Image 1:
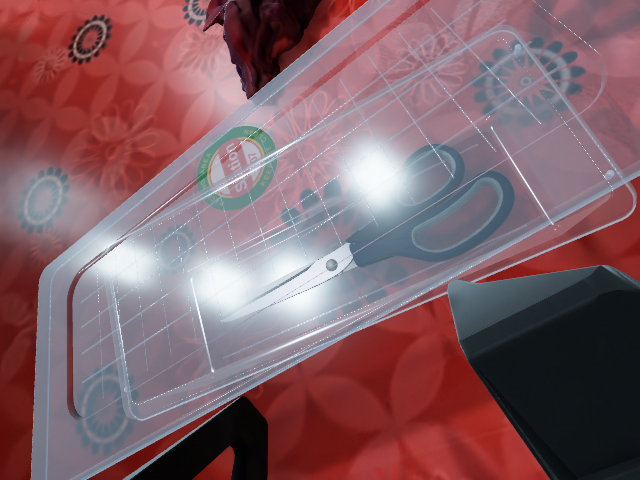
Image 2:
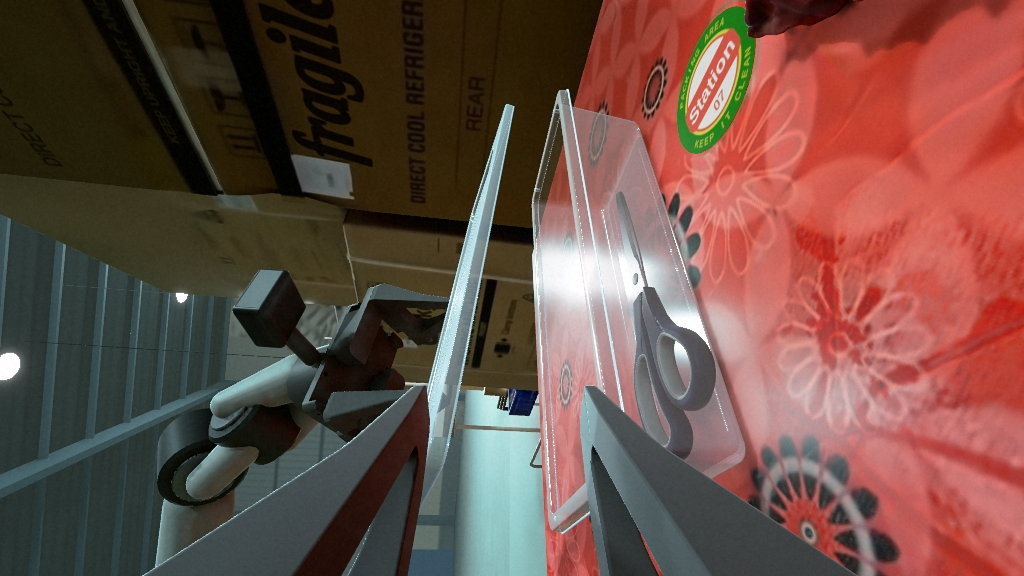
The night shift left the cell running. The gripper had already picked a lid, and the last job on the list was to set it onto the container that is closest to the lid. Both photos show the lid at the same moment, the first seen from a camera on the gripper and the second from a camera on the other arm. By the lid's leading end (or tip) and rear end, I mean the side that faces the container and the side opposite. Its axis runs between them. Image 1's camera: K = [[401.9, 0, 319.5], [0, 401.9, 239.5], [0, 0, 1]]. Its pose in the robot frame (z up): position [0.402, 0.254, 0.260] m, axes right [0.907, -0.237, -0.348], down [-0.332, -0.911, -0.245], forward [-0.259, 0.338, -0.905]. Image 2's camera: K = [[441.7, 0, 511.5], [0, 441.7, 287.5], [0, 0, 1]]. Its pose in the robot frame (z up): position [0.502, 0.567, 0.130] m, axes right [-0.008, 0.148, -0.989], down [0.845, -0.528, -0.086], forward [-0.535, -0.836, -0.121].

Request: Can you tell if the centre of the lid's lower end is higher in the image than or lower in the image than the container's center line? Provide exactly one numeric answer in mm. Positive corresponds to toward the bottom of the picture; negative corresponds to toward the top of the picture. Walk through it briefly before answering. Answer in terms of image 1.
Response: Leading end at (264, 220), container at (307, 230)
Gap along the axis ≈ 54.7 mm
Pushed straight on, it lands at (313, 250)
Its miss has a component of 20.5 px toward the bottom of the picture
Scale that way ≈ 1.81 px/mm
Offset = 20.5 / 1.81 = 11.3 mm
=> 11.3

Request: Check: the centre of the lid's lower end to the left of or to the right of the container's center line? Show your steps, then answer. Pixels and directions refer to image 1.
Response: Leading end at (264, 220), container at (307, 230)
Gap along the axis ≈ 54.7 mm
Pushed straight on, it lands at (313, 250)
Its miss has a component of 5.4 px to the right
Scale that way ≈ 1.75 px/mm
Offset = 5.4 / 1.75 = 3.1 mm
=> right

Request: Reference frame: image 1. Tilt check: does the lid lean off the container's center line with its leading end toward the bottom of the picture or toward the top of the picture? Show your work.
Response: Leading end at (264, 220)
10 mm back along its center line: (248, 211)
If it were straight, that would be at (251, 212)
The difference has a component of 2.5 px toward the top of the picture
At about 2.47 px/mm, that's 2.5 / 2.47 = 1.0 mm
Its rear end leans asin(1.0 / 10) = 6° that way, so its leading end points toward the bottom of the picture
=> down

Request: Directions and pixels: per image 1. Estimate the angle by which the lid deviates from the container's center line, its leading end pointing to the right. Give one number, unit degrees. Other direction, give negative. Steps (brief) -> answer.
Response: Leading end at (264, 220)
10 mm back along its center line: (248, 211)
If it were straight, that would be at (251, 212)
The difference has a component of 3.8 px to the left
At about 2.31 px/mm, that's 3.8 / 2.31 = 1.6 mm
Its rear end leans asin(1.6 / 10) = 9° that way, so its leading end points to the right
=> 9

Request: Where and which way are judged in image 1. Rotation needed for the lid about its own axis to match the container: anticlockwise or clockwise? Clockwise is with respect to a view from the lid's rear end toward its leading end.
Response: clockwise

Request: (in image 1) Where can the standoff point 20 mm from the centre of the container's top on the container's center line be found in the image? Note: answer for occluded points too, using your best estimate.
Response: (292, 219)

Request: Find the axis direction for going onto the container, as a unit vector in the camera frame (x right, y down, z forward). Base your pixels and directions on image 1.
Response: [0.35, 0.25, 0.90]

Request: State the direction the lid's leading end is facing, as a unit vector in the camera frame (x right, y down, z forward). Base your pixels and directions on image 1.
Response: [0.50, 0.32, 0.81]

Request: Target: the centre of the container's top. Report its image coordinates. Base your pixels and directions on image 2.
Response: (554, 276)

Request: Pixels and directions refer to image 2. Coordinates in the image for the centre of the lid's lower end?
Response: (469, 279)

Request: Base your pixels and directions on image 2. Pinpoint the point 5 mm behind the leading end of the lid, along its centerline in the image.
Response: (462, 277)

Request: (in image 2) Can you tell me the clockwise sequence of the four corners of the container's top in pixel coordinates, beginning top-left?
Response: (559, 84), (617, 476), (548, 534), (531, 201)

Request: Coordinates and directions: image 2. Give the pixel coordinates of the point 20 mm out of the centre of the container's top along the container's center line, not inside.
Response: (524, 274)

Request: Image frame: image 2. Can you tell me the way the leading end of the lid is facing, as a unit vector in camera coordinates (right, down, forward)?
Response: [0.95, 0.27, 0.16]

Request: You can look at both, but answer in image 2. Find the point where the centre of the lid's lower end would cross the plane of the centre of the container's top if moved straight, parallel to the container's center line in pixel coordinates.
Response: (550, 286)

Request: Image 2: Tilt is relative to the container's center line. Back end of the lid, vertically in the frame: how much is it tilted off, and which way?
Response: 11°, up

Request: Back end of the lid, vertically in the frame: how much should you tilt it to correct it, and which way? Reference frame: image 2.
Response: 11°, down
